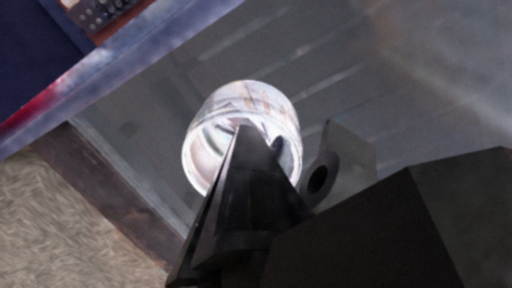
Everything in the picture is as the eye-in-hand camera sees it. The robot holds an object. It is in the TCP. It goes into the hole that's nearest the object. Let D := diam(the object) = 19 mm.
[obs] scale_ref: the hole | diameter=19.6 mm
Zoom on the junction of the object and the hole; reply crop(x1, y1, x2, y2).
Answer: crop(200, 60, 400, 260)
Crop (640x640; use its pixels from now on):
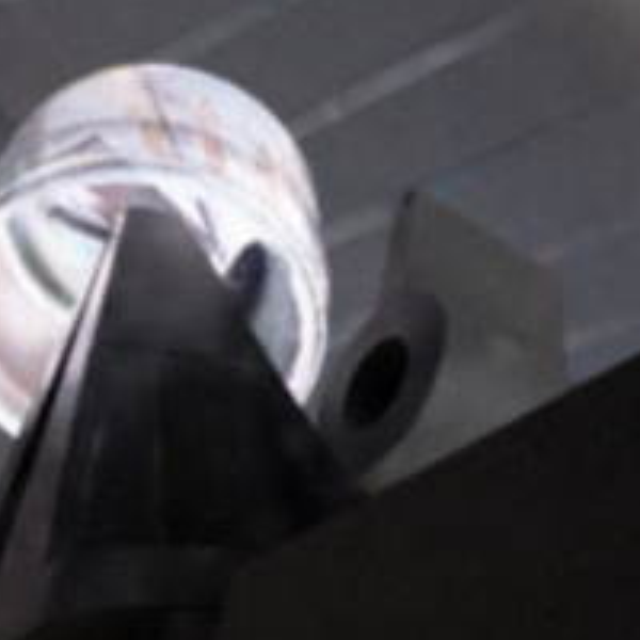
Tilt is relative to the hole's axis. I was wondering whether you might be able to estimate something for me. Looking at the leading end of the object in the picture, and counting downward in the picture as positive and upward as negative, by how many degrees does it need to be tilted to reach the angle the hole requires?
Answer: +6°
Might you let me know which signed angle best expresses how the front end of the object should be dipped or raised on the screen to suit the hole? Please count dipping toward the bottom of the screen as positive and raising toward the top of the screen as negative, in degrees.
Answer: +6°
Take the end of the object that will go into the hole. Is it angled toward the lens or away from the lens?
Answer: Away from the lens
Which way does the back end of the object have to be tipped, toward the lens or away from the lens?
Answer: Away from the lens
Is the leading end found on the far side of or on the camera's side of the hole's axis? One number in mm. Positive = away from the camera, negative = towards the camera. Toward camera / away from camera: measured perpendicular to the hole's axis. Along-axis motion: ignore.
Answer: -9
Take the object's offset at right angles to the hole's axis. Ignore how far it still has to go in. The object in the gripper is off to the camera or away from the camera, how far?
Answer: To the camera, 9 mm.
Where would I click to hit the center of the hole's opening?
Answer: (374, 382)
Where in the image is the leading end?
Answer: (262, 299)
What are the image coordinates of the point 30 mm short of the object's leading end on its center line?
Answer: (104, 233)
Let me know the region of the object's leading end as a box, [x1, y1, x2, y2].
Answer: [234, 249, 293, 352]
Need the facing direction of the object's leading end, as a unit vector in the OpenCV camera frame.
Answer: [0.88, 0.37, 0.29]
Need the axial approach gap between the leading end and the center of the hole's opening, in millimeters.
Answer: 30 mm
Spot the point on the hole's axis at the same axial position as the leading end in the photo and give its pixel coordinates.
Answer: (240, 309)
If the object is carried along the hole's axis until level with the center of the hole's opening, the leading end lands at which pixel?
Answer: (403, 377)
